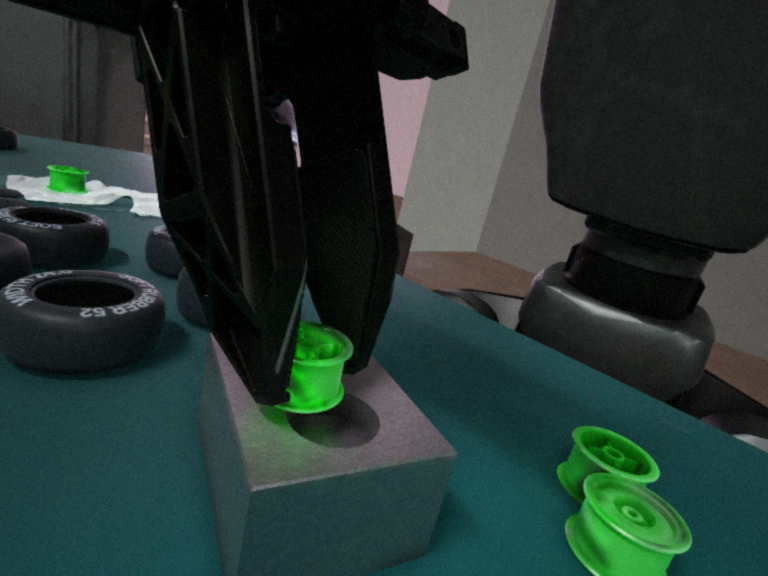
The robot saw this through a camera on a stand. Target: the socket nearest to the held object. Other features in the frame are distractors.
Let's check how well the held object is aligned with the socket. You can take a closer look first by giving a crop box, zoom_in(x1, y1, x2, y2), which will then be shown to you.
zoom_in(200, 280, 460, 540)
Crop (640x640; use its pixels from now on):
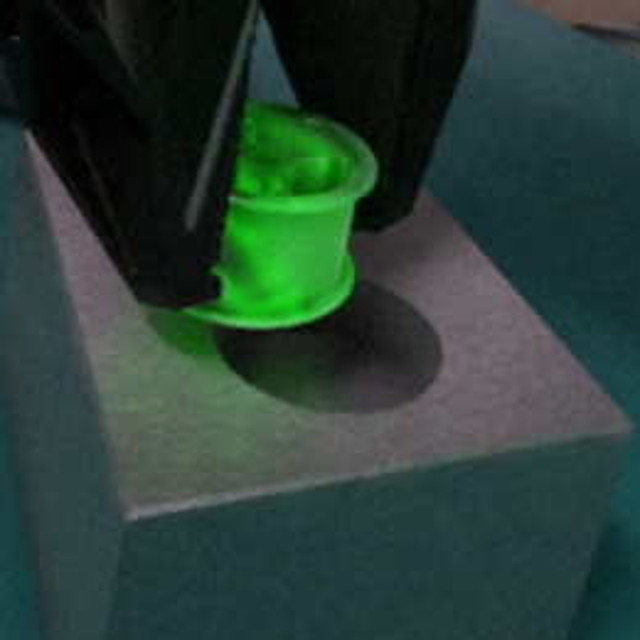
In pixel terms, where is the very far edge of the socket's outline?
[337, 273]
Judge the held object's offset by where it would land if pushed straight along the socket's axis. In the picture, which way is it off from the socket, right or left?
left
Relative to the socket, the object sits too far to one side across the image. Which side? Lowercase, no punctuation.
left
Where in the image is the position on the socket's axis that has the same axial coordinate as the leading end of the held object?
[336, 304]
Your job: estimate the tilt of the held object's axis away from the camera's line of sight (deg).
57
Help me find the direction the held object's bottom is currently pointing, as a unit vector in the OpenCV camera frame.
[-0.22, 0.92, 0.32]
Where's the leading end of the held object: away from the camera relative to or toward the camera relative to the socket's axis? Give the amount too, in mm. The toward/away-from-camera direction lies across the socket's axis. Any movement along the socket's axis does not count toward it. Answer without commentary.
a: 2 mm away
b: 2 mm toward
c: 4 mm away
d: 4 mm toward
c
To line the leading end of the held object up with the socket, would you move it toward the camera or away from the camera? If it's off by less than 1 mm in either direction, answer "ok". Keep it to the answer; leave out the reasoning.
Toward
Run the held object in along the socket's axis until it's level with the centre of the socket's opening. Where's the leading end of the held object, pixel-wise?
[242, 293]
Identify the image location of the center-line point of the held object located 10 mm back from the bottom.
[265, 171]
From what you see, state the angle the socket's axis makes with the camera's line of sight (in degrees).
56
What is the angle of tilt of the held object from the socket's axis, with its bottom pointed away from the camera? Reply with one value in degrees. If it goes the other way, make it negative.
2
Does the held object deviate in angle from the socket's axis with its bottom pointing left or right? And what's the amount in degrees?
0°
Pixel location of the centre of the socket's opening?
[329, 335]
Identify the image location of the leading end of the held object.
[248, 263]
